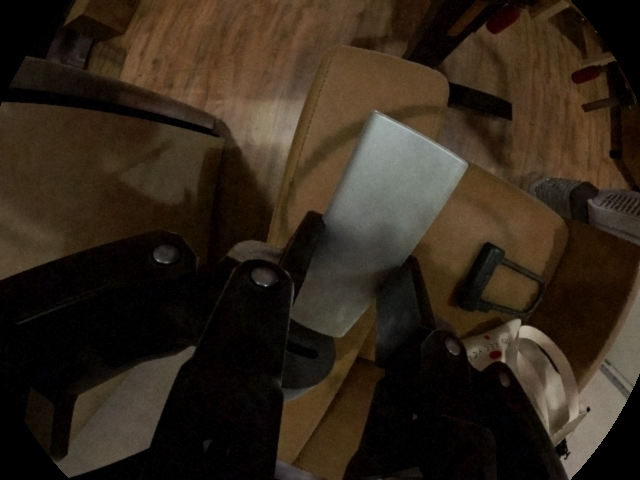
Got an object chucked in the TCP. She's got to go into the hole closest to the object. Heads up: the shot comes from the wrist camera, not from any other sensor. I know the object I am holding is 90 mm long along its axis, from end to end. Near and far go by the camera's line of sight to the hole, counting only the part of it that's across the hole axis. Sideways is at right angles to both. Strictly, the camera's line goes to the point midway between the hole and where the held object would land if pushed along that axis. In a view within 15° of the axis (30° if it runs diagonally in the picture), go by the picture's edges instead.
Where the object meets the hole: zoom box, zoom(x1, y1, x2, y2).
zoom(150, 100, 510, 460)
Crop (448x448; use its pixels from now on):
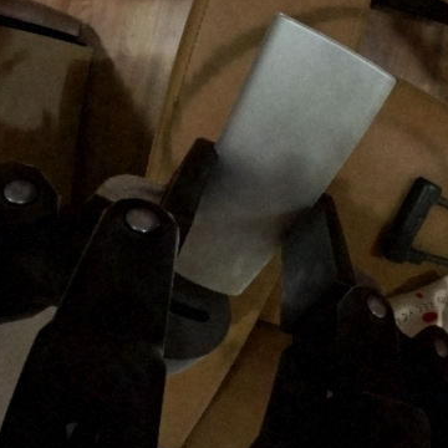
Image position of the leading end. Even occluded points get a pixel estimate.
(203, 276)
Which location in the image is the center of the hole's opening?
(177, 302)
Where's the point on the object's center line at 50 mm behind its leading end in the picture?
(264, 178)
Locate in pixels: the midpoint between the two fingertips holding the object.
(251, 192)
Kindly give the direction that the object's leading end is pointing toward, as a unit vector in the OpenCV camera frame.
[-0.35, 0.75, 0.56]
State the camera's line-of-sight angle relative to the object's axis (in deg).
38°
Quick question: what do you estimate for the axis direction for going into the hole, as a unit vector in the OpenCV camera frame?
[-0.38, 0.73, 0.58]
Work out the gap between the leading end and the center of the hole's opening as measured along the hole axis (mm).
25.2 mm
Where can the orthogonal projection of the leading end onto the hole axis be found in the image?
(196, 275)
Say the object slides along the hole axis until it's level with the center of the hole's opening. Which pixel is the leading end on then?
(183, 302)
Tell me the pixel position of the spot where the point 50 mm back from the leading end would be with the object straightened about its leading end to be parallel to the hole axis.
(269, 182)
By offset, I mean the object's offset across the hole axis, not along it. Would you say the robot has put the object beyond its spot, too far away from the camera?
Yes
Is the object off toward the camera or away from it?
away
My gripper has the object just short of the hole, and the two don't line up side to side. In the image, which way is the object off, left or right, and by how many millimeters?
Right, 2.2 mm
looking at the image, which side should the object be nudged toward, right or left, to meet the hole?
left
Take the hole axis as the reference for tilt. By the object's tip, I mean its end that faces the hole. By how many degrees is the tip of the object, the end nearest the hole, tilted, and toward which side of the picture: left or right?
2° to the right
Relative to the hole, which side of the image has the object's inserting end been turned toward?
Right
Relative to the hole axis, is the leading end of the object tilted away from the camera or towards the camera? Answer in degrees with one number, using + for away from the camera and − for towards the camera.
-1
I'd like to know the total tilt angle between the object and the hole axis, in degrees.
2°
